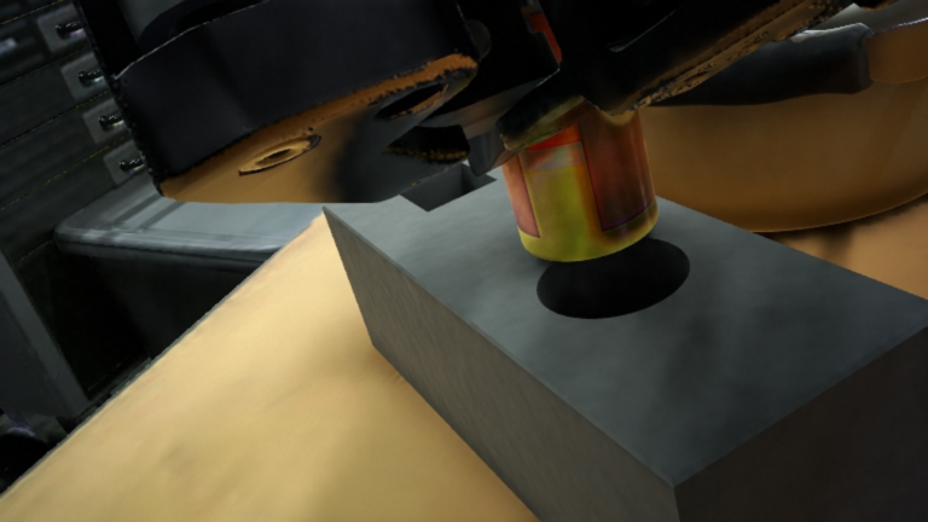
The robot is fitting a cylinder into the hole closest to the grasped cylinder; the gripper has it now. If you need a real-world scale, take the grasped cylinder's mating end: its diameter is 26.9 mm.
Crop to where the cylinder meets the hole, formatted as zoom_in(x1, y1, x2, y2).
zoom_in(418, 0, 928, 510)
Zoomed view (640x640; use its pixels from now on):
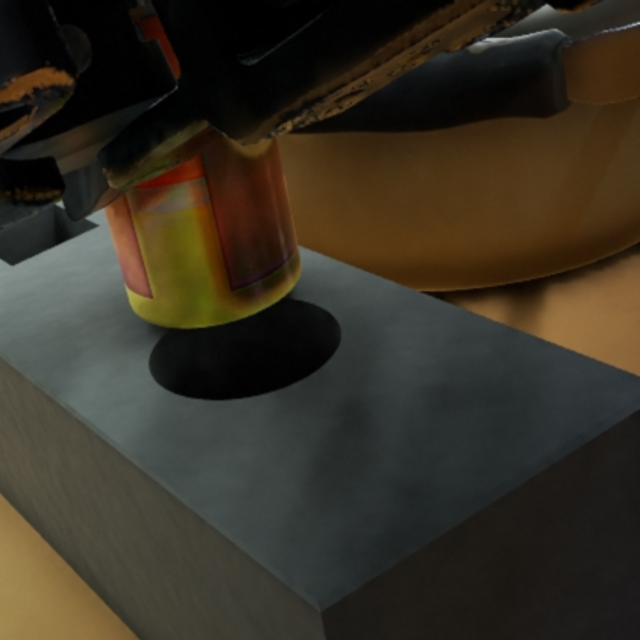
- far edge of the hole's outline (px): (233, 302)
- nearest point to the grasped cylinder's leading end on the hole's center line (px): (239, 330)
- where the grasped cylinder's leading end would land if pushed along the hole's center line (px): (218, 300)
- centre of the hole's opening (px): (243, 345)
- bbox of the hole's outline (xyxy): [148, 297, 341, 399]
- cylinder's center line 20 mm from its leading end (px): (187, 167)

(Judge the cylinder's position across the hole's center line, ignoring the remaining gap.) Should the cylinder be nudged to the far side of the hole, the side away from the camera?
No

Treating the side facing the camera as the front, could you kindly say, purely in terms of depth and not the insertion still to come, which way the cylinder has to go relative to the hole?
Toward the front

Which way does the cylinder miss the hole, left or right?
left

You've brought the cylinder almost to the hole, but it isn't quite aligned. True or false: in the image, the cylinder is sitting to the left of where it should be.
True

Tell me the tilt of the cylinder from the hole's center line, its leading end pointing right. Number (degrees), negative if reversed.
1

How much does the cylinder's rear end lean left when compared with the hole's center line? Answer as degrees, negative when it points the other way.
1
